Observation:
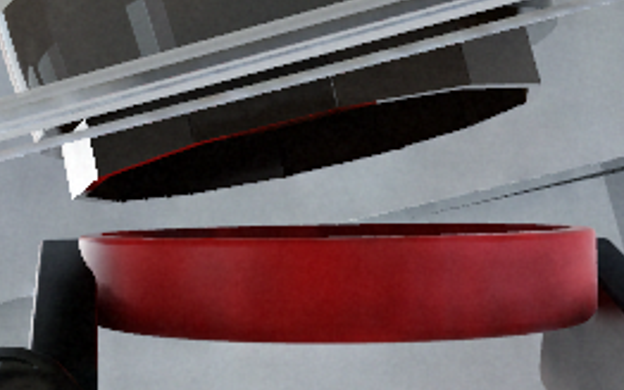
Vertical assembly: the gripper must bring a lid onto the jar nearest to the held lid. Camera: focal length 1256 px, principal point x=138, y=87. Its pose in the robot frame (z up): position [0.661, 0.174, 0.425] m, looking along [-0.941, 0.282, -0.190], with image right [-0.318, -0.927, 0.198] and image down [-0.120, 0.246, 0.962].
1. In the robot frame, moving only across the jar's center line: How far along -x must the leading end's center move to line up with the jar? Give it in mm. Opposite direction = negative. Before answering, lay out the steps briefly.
Move right ≈ -0.7 mm, along [-0.17, -0.99, 0.00]
Move to the far side ≈ -10.5 mm, along [-0.99, 0.17, 0.00]
x: -0.7 × -0.17 + -10.5 × -0.99 = 10.5 mm
=> -10.5
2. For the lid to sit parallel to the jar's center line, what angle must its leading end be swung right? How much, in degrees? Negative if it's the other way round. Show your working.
Leading end at x=329, y=229
10 mm back along its center line: x=331, y=308
If it were straight, that would be at x=347, y=307
The difference has a component of 15.3 px left
At about 7.95 px/mm, that's 15.3 / 7.95 = 1.9 mm
Its back end leans asin(1.9 / 10) = 11° that way, so its leading end points right
=> -11
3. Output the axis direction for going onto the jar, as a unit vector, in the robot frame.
[0.00, 0.00, -1.00]
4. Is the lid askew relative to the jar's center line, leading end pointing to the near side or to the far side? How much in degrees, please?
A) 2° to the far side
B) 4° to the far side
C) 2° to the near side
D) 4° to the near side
D
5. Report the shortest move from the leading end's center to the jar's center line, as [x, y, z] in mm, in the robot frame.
[10.4, -1.1, 0.0]
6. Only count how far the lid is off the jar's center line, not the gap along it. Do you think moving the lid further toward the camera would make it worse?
No
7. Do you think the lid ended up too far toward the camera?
No
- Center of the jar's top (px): x=305, y=151
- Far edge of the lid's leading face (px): x=330, y=224
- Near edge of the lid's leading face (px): x=327, y=238
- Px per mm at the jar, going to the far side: 0.9
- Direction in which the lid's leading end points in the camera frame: [-0.02, -1.00, 0.09]
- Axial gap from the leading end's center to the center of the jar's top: 9.3 mm
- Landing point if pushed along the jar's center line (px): x=313, y=159
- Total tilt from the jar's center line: 12°
